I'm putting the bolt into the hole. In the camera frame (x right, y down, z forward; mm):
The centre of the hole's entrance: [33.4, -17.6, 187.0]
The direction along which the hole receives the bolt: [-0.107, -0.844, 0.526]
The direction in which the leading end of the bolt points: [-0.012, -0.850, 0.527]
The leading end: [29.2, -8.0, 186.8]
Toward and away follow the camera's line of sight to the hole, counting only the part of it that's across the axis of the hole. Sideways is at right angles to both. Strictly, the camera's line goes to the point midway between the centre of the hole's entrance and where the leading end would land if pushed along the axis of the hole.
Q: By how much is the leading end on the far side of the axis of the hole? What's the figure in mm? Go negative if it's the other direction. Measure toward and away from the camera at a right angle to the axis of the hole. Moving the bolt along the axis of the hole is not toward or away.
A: 3.3

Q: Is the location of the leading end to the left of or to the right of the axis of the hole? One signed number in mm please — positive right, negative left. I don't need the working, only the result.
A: -6.2

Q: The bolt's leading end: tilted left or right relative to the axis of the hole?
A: right
